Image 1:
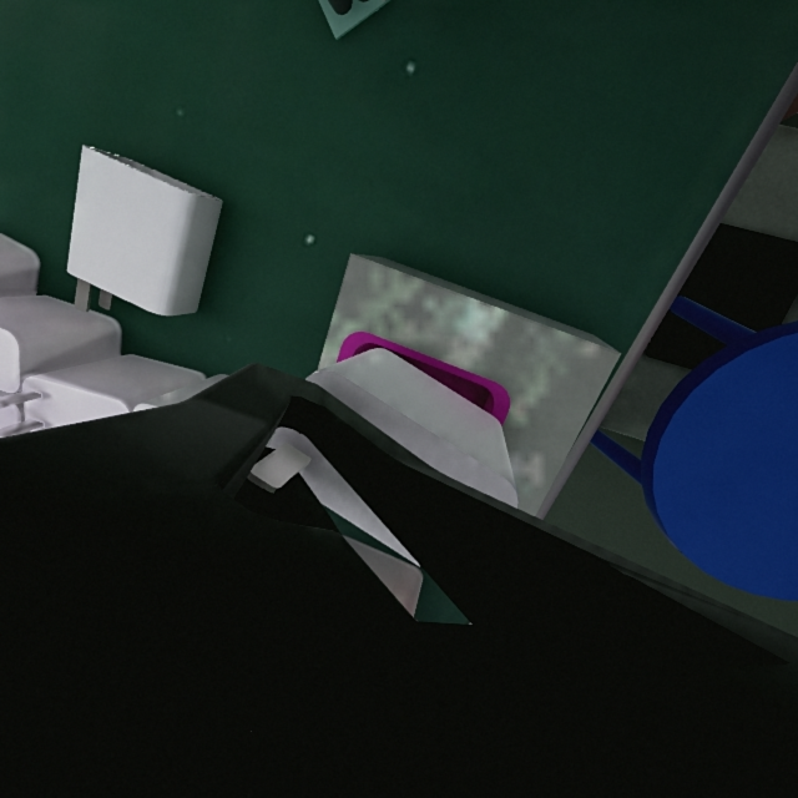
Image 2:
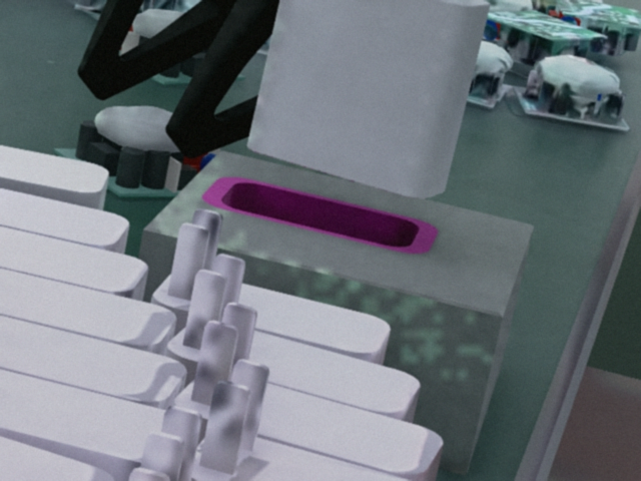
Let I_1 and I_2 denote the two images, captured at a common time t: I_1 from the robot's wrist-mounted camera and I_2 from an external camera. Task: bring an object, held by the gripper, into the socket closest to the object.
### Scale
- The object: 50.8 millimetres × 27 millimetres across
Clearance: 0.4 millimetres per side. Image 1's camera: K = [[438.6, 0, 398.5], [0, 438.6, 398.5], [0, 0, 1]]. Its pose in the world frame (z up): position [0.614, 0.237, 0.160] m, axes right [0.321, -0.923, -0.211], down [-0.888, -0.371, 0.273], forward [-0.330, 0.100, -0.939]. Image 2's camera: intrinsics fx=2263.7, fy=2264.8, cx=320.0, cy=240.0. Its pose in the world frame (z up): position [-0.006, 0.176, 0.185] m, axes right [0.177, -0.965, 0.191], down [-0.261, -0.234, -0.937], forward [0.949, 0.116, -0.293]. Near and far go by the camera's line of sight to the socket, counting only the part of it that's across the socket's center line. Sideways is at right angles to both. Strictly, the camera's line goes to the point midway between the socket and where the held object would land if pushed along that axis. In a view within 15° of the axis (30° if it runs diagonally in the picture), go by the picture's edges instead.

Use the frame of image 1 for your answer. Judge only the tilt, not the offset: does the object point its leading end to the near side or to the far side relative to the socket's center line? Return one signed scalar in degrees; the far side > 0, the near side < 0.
+5
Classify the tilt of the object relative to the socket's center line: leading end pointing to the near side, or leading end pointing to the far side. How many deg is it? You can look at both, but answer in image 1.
far side, 5°
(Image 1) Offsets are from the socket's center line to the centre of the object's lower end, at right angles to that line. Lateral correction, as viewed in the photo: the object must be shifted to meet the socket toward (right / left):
Left
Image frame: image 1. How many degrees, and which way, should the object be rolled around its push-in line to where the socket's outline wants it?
11° counterclockwise.
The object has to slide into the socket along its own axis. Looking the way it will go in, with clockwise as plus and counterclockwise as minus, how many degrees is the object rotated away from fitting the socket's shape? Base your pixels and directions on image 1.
+11°
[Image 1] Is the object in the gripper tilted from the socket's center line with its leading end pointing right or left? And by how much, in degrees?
0°
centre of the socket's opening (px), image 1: [414, 400]
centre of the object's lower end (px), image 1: [418, 418]
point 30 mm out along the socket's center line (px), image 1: [395, 430]
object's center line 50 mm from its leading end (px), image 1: [389, 476]
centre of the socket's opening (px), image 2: [321, 214]
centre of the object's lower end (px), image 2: [345, 169]
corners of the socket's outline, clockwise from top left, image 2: [238, 179], [422, 223], [408, 250], [216, 204]
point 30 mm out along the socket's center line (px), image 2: [343, 106]
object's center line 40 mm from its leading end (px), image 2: [380, 21]
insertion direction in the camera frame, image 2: [-0.19, 0.94, 0.29]
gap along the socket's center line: 13.6 mm
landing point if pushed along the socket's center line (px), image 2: [335, 218]
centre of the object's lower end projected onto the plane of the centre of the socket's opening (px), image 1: [425, 406]
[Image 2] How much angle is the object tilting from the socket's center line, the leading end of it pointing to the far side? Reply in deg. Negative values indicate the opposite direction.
-5
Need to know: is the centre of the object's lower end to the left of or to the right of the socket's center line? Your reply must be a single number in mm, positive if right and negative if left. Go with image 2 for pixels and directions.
+4.0
